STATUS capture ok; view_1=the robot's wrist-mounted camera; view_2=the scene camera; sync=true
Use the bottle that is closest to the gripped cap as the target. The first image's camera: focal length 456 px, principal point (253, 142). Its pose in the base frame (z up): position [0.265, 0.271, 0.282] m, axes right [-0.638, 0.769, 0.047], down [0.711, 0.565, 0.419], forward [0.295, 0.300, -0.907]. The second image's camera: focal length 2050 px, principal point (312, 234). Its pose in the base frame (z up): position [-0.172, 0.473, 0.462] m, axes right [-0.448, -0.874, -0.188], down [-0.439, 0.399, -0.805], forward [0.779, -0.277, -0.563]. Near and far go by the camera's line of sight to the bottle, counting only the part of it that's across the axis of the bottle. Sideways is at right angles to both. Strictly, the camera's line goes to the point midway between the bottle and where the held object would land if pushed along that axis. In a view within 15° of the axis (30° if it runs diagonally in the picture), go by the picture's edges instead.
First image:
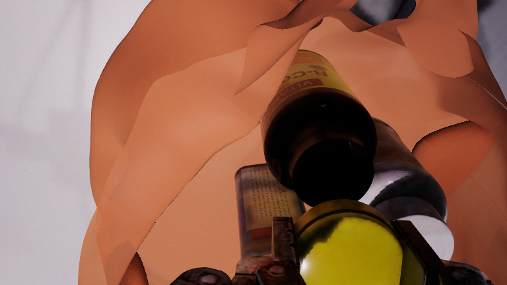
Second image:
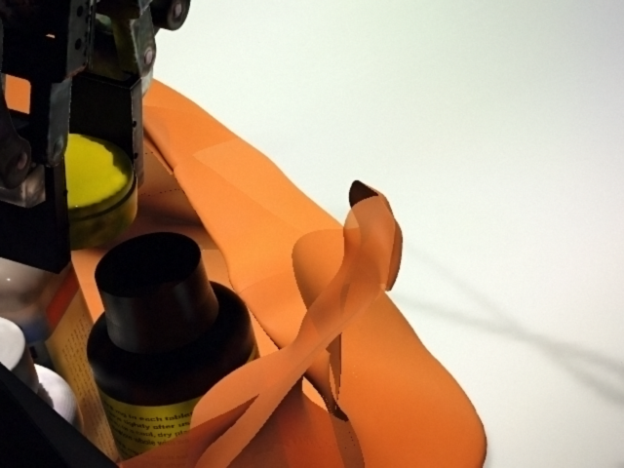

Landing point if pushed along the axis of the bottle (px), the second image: (83, 259)
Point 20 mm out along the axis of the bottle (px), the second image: (131, 208)
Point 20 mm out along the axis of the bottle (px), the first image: (345, 204)
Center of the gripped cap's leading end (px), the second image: (67, 210)
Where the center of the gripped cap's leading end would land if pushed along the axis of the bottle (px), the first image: (331, 222)
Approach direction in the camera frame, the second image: [0.19, 0.81, 0.56]
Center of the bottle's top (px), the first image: (333, 175)
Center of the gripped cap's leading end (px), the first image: (340, 250)
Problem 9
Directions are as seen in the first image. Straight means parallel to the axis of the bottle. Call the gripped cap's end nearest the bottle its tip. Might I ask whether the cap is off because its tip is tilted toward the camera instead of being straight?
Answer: No
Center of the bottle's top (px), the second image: (147, 264)
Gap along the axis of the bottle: 17.6 mm
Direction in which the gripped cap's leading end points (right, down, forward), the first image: [0.02, -0.25, 0.97]
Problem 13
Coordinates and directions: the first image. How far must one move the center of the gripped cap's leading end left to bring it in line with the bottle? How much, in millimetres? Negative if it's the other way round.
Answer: -7.2
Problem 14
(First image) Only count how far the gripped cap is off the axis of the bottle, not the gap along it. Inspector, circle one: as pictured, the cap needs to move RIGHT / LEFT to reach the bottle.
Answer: Right
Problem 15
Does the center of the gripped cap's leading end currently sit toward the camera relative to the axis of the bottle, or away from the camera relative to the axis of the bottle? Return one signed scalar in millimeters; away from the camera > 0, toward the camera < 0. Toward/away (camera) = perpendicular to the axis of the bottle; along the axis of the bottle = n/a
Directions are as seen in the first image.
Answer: 20.1
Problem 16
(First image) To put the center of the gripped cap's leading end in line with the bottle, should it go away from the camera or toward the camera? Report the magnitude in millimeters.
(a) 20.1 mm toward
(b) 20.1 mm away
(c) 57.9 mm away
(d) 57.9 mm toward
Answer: a
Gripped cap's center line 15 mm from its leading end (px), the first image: (348, 271)
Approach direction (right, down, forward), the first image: [-0.05, -0.42, 0.91]
